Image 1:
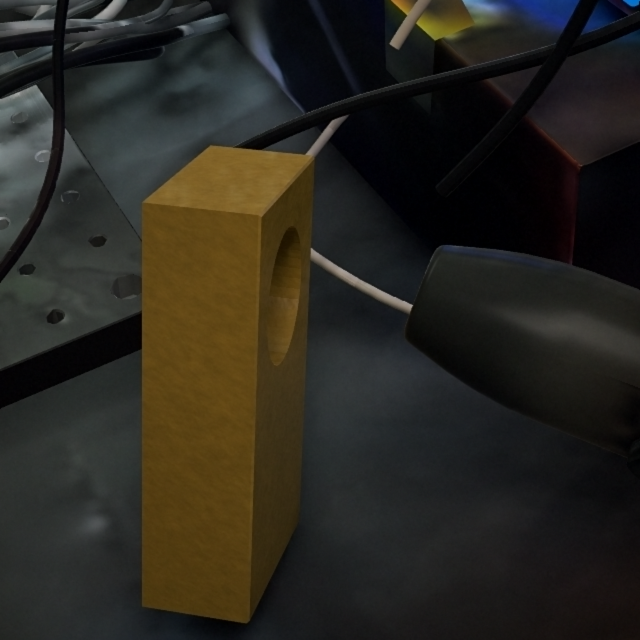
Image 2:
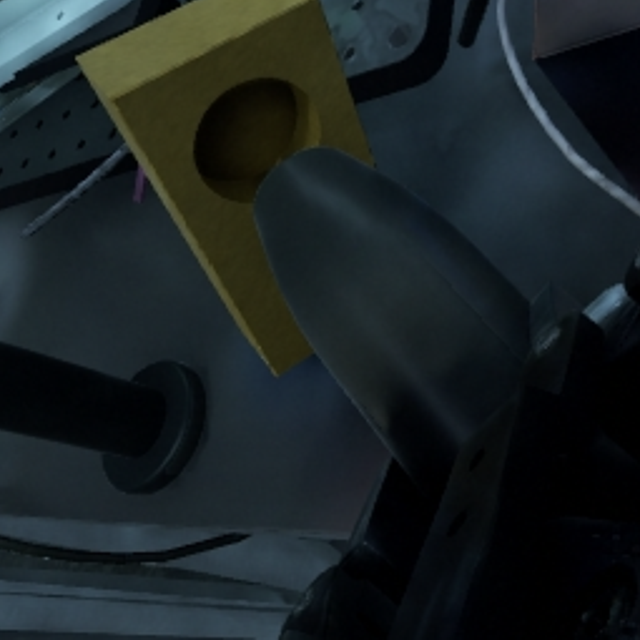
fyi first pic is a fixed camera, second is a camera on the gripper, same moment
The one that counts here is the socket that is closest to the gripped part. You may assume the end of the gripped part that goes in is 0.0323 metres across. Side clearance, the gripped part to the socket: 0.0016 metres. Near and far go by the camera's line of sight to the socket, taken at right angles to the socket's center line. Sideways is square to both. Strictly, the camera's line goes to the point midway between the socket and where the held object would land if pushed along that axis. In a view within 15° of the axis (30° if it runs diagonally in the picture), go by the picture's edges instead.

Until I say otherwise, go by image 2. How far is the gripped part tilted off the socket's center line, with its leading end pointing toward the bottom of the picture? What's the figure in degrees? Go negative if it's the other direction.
-5
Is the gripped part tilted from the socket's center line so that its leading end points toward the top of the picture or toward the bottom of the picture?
up
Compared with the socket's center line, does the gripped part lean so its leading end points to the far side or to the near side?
near side
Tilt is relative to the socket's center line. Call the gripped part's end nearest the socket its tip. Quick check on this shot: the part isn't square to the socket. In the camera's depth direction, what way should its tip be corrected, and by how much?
Away from the camera, 15°
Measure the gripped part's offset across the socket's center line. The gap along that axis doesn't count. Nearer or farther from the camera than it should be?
nearer
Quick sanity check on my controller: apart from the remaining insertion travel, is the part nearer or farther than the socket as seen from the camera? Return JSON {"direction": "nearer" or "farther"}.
{"direction": "nearer"}
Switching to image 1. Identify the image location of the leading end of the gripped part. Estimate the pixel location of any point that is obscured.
[419, 290]
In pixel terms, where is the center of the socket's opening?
[284, 295]
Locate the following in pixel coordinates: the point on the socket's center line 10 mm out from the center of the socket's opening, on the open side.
[323, 300]
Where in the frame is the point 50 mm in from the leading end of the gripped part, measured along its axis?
[612, 365]
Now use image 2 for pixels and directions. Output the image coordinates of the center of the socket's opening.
[260, 142]
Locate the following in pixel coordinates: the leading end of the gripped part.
[299, 187]
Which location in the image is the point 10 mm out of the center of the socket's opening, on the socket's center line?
[277, 158]
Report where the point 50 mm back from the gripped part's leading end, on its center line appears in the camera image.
[433, 342]
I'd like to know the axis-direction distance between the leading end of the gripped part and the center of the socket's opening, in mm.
34.7 mm
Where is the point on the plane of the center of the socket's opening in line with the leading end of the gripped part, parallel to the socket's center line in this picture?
[236, 128]
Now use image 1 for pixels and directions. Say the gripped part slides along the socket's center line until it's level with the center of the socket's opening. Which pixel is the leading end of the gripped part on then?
[282, 274]
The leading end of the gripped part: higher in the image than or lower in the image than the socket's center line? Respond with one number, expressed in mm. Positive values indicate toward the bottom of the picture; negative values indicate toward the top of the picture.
-5.2
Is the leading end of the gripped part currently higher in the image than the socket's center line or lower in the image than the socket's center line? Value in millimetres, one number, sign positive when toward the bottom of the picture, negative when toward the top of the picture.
-5.2
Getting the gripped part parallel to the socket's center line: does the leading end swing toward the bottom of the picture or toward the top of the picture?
down
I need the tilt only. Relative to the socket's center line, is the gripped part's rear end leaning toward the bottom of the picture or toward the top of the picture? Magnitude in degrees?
down, 14°
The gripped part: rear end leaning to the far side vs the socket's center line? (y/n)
yes
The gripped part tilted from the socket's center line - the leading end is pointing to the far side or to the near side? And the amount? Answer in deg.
near side, 6°
